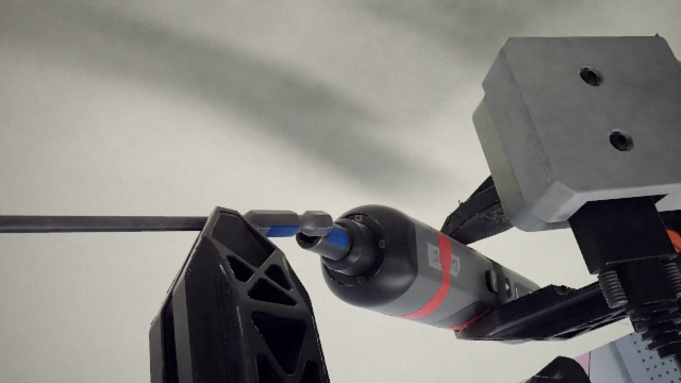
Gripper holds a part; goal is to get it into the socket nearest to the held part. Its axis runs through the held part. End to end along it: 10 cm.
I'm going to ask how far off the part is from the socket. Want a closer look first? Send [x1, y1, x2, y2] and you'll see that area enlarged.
[220, 130, 380, 290]
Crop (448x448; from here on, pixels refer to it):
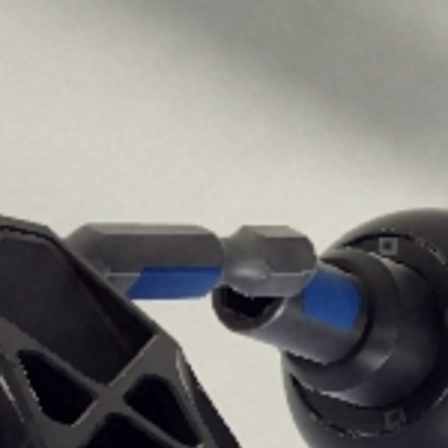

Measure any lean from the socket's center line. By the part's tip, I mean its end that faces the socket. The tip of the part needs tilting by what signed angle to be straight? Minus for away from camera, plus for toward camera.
-9°

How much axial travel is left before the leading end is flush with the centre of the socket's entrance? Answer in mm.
3.7 mm

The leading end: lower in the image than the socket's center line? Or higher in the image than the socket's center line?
higher

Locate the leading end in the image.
(298,260)

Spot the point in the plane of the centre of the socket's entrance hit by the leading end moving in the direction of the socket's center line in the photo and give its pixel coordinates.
(319,269)

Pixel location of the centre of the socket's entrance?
(248,285)

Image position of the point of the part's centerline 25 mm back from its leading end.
(93,261)

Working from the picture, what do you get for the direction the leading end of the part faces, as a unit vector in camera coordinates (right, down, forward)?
[0.73, 0.03, 0.68]

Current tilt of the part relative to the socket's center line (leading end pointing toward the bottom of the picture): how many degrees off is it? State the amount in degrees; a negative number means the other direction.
-17

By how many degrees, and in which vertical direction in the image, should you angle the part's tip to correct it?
17° down

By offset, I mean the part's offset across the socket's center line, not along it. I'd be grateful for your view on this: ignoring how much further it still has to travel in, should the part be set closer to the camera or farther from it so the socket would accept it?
farther

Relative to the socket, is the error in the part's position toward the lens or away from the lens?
Toward the lens

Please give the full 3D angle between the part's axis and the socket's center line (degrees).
19°
